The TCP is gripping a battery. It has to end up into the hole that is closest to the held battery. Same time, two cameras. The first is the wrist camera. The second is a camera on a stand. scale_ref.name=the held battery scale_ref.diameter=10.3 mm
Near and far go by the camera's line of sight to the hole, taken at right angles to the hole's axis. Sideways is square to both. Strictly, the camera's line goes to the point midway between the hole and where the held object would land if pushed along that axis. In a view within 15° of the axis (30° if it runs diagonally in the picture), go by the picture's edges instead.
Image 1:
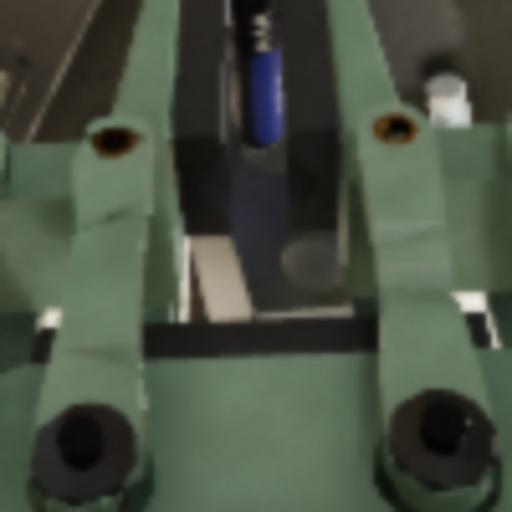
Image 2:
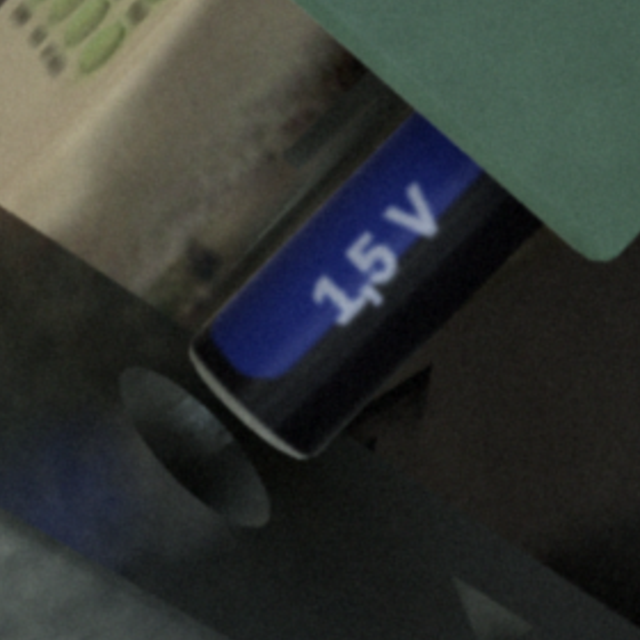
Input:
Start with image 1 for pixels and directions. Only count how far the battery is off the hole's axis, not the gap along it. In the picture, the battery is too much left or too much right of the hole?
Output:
Too much left
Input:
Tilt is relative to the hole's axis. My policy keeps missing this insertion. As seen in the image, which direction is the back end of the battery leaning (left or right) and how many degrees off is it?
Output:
Left, 12 degrees
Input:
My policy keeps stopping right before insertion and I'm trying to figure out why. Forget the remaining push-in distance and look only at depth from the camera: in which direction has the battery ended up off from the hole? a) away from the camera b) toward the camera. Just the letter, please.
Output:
a
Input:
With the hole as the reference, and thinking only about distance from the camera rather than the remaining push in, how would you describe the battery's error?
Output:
Further from the camera than the target
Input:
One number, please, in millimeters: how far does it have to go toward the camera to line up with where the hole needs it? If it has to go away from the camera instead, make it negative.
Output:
+1 mm
